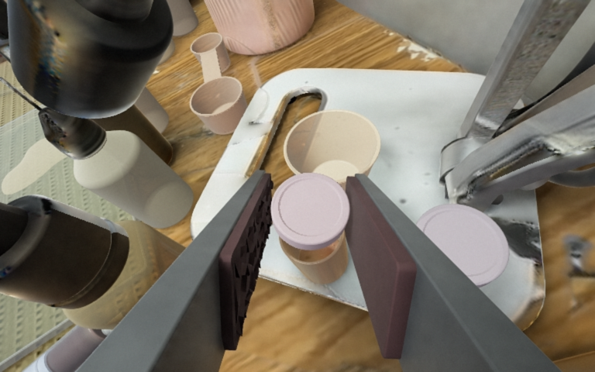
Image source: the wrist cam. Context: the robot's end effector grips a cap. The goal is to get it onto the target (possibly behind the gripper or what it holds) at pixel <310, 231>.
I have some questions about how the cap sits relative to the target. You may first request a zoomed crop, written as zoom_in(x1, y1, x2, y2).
zoom_in(210, 140, 380, 310)
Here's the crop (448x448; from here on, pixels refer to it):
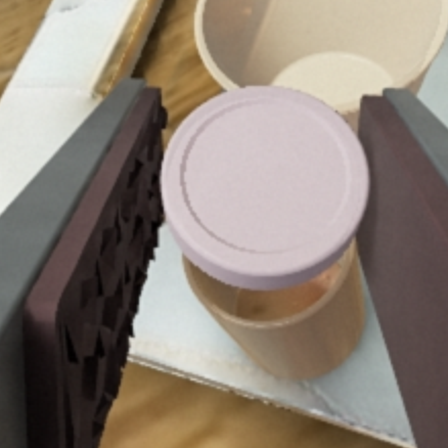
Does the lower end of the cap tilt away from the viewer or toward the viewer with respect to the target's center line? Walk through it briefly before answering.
Lower end at (263, 192)
10 mm back along its center line: (266, 155)
If it were straight, that would be at (248, 153)
The difference has a component of 7.8 px toward the viewer
At about 8.25 px/mm, that's 7.8 / 8.25 = 0.9 mm
Its rear end leans asin(0.9 / 10) = 5° that way, so its lower end points away from the viewer
Answer: Away
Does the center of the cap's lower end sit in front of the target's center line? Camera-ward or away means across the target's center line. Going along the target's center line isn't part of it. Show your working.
Lower end at (263, 192), target at (266, 240)
Gap along the axis ≈ 5.1 mm
Pushed straight on, it lands at (269, 209)
Its miss has a component of 27.3 px away from the viewer
Scale that way ≈ 7.56 px/mm
Offset = 27.3 / 7.56 = 3.6 mm
Answer: No
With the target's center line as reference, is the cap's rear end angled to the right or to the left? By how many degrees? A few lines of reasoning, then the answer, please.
Lower end at (263, 192)
10 mm back along its center line: (266, 155)
If it were straight, that would be at (248, 153)
The difference has a component of 16.2 px to the right
At about 9.44 px/mm, that's 16.2 / 9.44 = 1.7 mm
Its rear end leans asin(1.7 / 10) = 10° that way, so its lower end points to the left
Answer: 10 deg right
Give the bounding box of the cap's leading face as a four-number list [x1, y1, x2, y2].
[163, 106, 363, 290]
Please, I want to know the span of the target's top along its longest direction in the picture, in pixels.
177
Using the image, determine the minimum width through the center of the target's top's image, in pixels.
164
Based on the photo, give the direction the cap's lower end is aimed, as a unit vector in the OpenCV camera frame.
[0.00, 0.48, 0.88]
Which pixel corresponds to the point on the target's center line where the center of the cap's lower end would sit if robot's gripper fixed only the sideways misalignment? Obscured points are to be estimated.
(259, 224)
